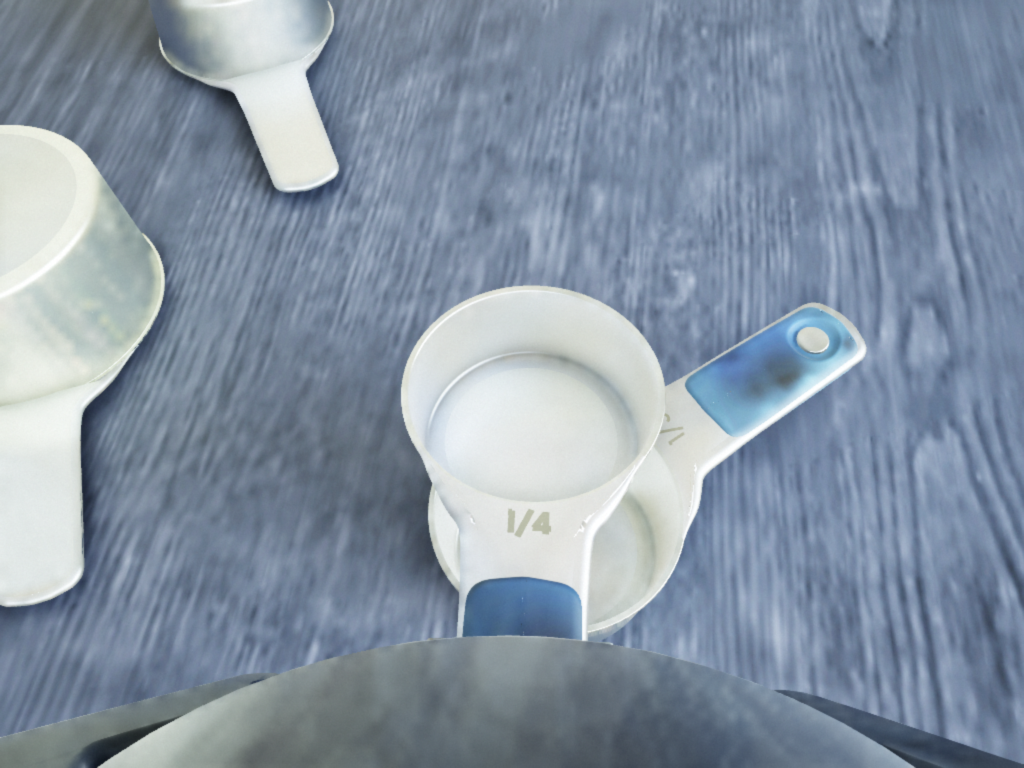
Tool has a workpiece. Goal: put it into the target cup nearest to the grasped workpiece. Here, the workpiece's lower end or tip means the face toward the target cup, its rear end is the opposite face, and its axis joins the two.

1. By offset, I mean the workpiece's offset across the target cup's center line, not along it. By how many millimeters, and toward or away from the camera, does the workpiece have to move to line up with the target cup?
12.7 mm toward the camera.
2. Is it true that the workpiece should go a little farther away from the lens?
No
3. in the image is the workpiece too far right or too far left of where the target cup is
too far left
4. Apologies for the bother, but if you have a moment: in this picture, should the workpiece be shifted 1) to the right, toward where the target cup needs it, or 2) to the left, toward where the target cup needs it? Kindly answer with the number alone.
1
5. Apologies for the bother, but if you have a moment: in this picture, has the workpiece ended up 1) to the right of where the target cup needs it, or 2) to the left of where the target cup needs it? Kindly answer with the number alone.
2
